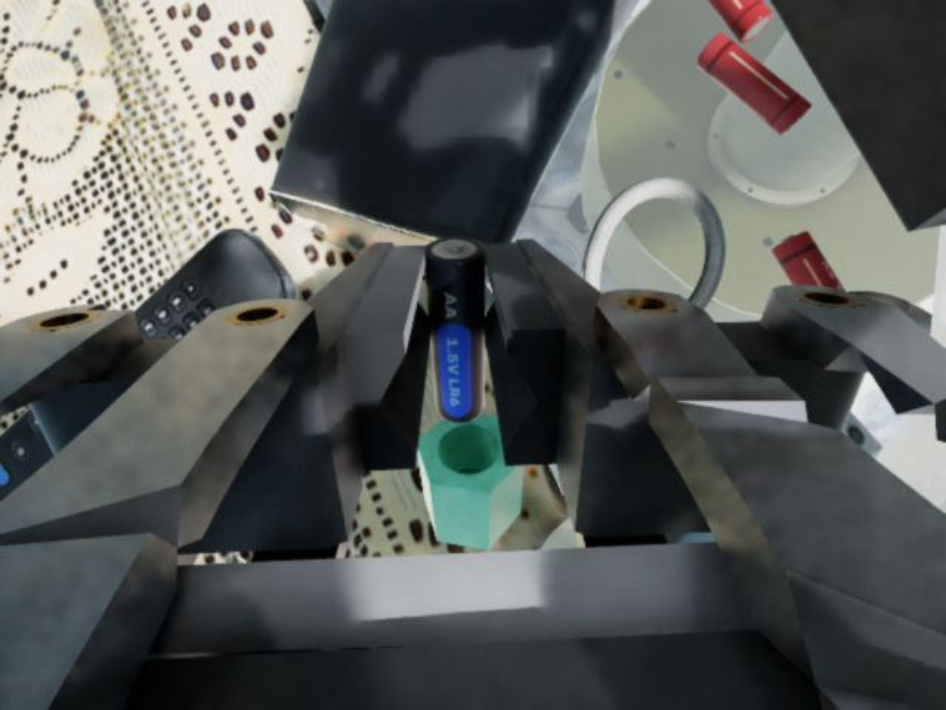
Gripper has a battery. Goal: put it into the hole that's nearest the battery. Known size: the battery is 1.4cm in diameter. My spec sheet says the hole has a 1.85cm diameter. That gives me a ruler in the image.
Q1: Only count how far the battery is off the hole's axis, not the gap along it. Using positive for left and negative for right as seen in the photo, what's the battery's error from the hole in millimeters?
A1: +1.9 mm
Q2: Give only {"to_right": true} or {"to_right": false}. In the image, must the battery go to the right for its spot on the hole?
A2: {"to_right": true}
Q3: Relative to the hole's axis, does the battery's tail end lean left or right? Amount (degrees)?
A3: right, 1°
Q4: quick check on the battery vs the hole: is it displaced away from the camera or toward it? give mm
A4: away from the camera, 5.6 mm
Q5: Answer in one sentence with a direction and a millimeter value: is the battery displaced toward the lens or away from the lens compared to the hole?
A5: It is displaced 5.6 mm away from the lens.
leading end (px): (460, 406)
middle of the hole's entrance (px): (468, 448)
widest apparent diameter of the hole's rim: 62 px
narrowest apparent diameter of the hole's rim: 49 px
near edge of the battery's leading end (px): (460, 424)
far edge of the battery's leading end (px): (459, 390)
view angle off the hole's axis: 40°
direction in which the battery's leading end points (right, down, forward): [0.01, 0.79, 0.61]
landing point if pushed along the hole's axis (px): (461, 434)
